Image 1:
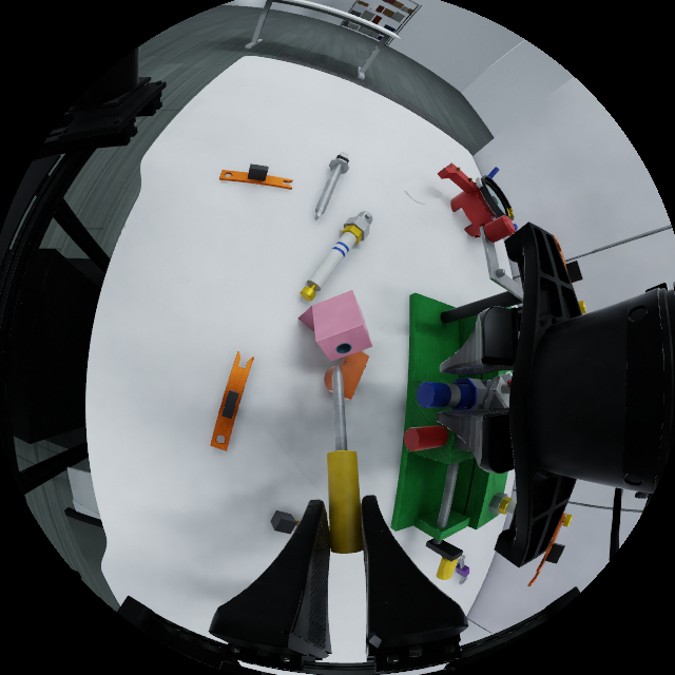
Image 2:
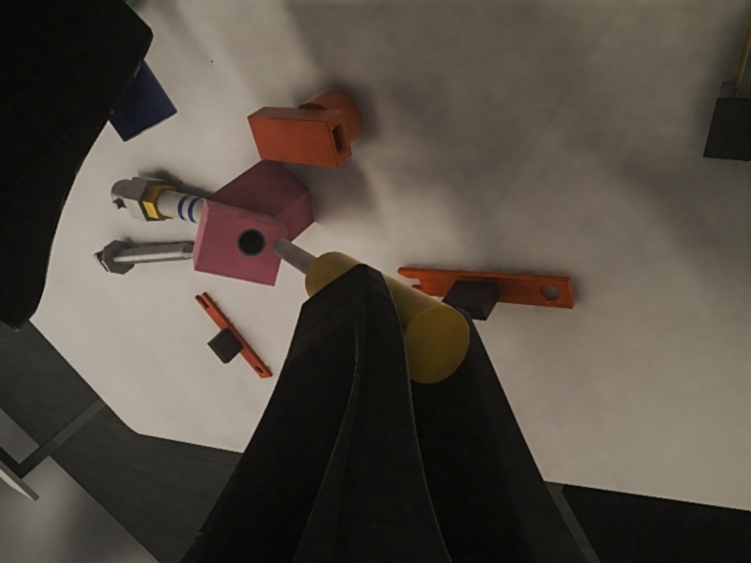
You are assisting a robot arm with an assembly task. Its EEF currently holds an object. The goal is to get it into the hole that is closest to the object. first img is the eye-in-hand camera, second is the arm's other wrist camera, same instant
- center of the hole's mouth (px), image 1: (343, 348)
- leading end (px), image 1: (336, 366)
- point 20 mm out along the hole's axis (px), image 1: (349, 376)
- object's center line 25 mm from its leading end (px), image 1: (339, 406)
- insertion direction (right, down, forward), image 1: [-0.14, -0.73, 0.66]
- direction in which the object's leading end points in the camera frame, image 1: [-0.05, -0.79, 0.62]
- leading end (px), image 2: (276, 244)
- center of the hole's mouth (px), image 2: (251, 242)
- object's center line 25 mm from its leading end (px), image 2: (300, 259)
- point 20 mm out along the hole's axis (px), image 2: (259, 253)
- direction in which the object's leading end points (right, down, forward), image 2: [-0.44, -0.24, 0.86]
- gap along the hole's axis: 9.3 mm
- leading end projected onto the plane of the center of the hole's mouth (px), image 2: (272, 239)
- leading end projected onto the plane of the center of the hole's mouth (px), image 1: (334, 354)
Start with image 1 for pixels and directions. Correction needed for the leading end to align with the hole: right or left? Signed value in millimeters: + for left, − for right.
-6.1
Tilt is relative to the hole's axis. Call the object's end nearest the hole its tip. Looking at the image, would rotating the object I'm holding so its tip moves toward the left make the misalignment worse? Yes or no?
No
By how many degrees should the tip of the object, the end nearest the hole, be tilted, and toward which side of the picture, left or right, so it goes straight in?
6° to the left
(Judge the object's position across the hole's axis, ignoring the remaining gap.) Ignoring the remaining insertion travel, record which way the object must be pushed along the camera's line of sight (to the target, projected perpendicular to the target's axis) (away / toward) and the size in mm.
Toward, 4.4 mm
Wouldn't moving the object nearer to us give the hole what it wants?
Yes
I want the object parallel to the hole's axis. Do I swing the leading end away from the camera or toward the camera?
away
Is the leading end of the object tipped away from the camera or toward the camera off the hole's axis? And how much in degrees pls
3° toward
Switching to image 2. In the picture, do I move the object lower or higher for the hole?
Move it lower in the picture.
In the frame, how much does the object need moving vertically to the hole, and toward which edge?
0.6 mm, toward the bottom edge
